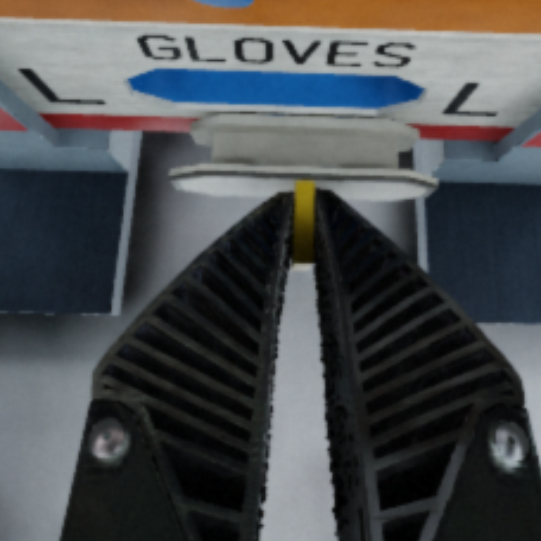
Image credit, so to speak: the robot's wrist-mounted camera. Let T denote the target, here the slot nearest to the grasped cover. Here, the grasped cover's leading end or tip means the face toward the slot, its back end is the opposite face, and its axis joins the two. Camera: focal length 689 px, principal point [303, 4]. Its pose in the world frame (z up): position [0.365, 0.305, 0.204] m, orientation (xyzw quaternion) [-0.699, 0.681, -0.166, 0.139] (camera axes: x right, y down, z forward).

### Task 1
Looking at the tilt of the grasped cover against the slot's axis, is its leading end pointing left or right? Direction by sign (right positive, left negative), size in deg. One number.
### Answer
0

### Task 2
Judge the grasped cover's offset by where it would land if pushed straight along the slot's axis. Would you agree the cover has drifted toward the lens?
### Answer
No

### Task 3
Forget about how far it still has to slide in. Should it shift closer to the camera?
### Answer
Yes

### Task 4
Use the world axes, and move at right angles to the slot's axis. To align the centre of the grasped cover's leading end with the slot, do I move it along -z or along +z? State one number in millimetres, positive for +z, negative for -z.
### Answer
23

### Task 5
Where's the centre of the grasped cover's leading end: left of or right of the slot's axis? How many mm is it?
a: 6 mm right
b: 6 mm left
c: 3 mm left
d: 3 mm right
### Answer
a

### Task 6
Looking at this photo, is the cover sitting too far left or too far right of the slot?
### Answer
It's sitting too far right.

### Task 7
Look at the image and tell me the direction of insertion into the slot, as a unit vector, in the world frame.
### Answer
[1.00, 0.00, 0.00]

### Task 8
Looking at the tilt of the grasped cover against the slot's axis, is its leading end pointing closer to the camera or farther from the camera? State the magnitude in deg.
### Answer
0 degrees

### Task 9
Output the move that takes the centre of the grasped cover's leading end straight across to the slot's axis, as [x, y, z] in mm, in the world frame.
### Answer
[0.0, 6.7, 22.9]
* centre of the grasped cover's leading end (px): [304, 130]
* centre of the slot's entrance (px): [275, 93]
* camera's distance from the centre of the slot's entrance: 13.7 cm
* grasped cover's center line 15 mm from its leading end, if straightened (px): [303, 198]
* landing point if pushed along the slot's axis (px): [304, 125]
